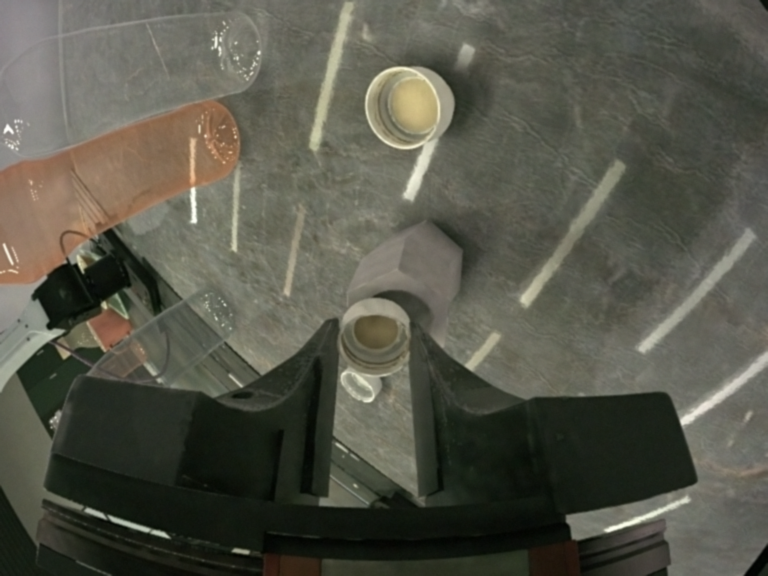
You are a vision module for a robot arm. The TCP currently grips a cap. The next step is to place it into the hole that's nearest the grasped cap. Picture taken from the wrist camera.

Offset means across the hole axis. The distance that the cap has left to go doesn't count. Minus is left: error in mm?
-7.9 mm

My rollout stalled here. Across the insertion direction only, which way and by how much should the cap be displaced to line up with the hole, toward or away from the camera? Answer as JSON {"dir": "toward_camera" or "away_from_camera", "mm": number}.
{"dir": "toward_camera", "mm": 3.1}

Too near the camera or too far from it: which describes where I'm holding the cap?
Too far from it.

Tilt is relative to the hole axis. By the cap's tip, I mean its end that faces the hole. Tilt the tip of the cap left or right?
Right

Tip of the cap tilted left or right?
Left

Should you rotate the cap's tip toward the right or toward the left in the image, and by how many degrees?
Toward the right, 7°

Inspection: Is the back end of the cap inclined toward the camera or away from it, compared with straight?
The back end is inclined 7° toward the camera.
